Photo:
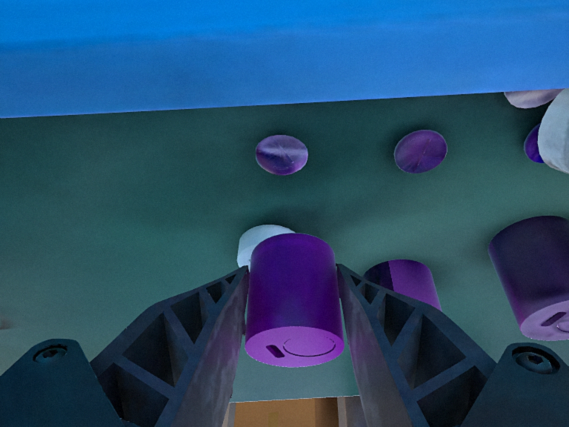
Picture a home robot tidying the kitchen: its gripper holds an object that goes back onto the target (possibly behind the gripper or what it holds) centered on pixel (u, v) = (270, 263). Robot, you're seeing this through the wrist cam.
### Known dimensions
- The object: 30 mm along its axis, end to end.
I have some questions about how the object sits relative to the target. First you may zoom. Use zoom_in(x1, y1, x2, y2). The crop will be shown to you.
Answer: zoom_in(170, 160, 410, 400)
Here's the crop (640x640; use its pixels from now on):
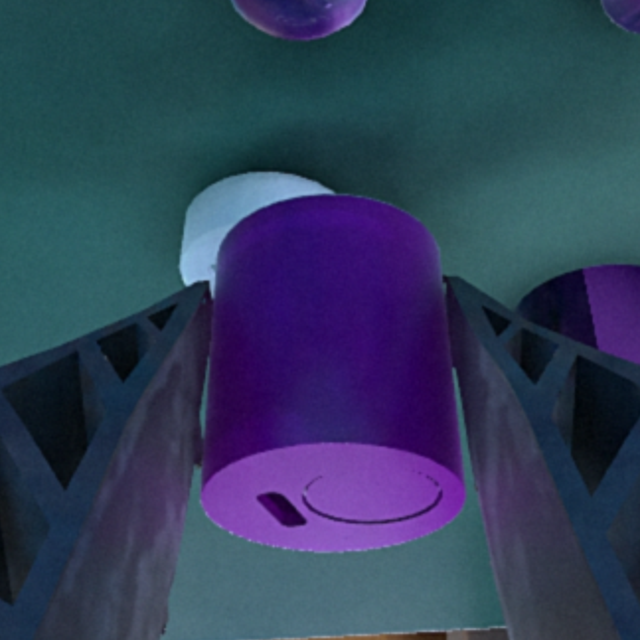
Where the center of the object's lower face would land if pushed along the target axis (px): (328, 243)
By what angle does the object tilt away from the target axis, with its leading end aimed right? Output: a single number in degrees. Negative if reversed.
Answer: -1
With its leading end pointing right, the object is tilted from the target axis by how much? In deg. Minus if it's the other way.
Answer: -1
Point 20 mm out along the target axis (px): (259, 416)
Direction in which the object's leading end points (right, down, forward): [0.00, -0.74, 0.67]
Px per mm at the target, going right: 7.7
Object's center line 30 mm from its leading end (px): (333, 502)
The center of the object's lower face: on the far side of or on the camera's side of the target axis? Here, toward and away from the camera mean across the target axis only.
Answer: Camera's side
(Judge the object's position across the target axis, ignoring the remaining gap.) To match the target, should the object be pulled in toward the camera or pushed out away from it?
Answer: Pushed out
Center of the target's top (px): (267, 275)
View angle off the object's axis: 55°
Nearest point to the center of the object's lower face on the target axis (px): (266, 294)
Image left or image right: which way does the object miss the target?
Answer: Image right
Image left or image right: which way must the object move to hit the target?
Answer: Image left
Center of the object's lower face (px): (328, 263)
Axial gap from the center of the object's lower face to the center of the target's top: 3.0 mm
